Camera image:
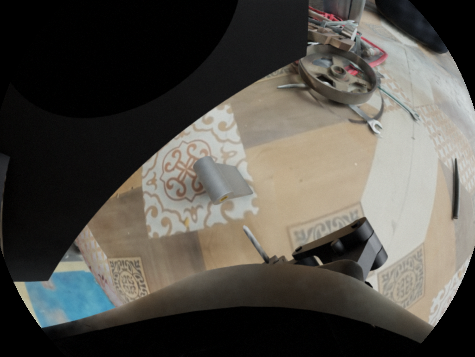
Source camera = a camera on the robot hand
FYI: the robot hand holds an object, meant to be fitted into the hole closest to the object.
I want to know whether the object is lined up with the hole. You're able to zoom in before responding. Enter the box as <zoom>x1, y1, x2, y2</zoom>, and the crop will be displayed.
<zoom>190, 160, 290, 260</zoom>
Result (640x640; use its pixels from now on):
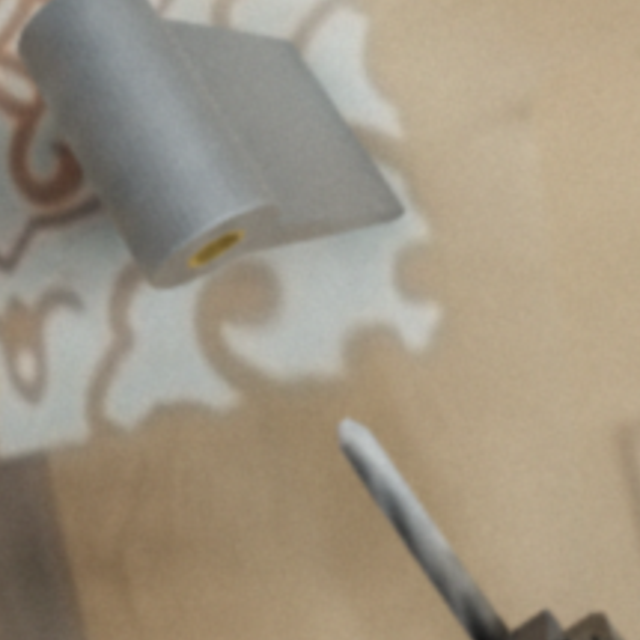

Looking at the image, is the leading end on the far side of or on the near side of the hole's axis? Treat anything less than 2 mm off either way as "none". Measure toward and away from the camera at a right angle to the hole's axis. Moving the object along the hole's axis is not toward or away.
none

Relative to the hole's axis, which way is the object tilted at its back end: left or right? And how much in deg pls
right, 2°

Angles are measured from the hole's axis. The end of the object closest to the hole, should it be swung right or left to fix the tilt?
It should be swung right.

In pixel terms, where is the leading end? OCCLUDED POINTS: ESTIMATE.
[342, 421]

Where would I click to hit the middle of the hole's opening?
[216, 248]

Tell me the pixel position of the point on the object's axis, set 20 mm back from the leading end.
[418, 532]

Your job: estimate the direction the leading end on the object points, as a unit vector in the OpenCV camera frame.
[-0.55, -0.79, 0.26]

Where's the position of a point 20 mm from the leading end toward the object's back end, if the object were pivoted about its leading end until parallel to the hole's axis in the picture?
[415, 534]

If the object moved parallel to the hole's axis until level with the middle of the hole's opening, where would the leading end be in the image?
[228, 240]

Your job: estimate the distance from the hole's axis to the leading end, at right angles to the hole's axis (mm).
2.3 mm
